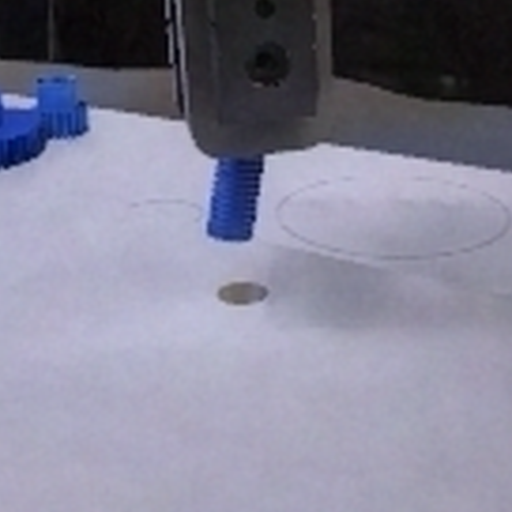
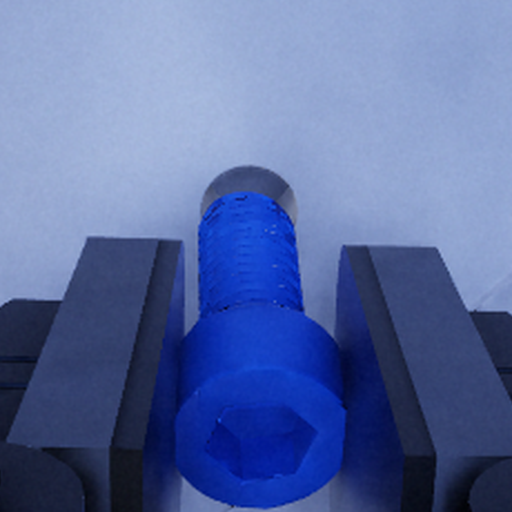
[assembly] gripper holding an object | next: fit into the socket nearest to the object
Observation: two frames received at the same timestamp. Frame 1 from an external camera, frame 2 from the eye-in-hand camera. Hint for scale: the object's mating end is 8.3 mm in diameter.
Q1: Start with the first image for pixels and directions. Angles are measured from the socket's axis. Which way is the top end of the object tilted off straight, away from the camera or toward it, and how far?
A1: Away from the camera, 5 degrees

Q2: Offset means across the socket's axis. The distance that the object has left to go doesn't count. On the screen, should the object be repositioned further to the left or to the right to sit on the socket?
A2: It should be repositioned further to the right.

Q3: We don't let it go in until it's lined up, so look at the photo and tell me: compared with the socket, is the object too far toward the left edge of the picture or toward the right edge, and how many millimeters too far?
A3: Toward the left edge, 2 mm

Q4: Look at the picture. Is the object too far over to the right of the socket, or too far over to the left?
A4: left

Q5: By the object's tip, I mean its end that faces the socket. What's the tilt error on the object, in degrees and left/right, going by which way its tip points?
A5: 10° left

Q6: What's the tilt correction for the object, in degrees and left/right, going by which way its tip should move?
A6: 10° right
